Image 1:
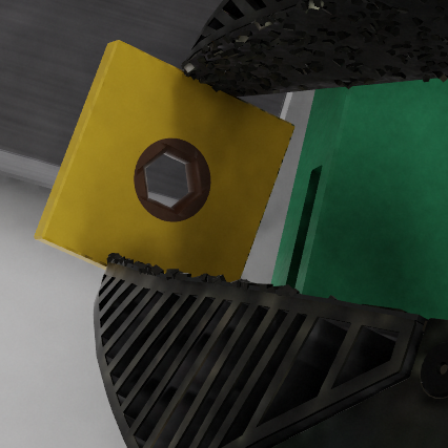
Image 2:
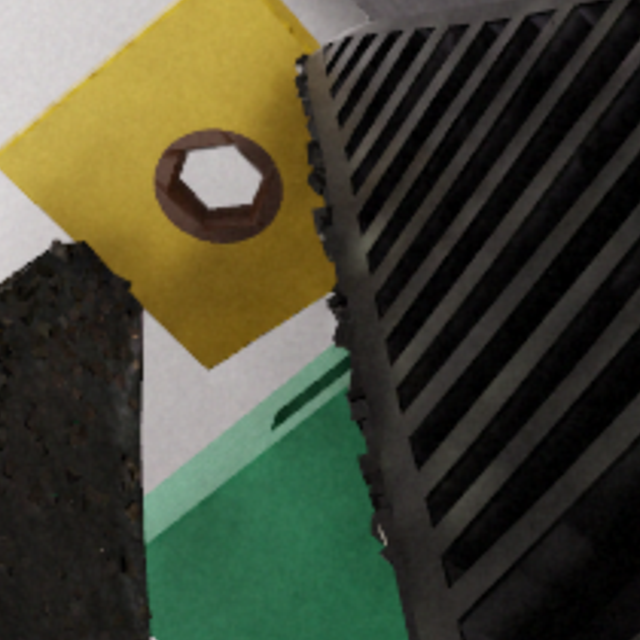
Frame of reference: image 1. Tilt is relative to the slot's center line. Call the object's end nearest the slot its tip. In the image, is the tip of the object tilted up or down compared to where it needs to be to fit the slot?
down

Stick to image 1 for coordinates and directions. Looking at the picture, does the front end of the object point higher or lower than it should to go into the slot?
lower

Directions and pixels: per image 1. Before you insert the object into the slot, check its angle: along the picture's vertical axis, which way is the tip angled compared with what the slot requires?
Down

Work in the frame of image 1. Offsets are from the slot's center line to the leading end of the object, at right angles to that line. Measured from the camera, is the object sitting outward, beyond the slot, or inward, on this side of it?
Inward

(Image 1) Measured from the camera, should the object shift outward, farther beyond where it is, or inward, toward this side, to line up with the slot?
Outward

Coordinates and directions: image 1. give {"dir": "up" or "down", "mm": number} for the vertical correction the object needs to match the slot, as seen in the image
{"dir": "down", "mm": 3.8}

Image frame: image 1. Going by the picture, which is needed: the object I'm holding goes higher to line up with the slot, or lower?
lower

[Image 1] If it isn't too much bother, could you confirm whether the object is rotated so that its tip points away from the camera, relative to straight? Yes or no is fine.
Yes

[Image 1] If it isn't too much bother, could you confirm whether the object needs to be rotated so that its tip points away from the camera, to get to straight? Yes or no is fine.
No

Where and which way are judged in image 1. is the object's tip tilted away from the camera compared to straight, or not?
yes

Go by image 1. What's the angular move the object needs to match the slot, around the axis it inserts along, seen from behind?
6 degrees counterclockwise
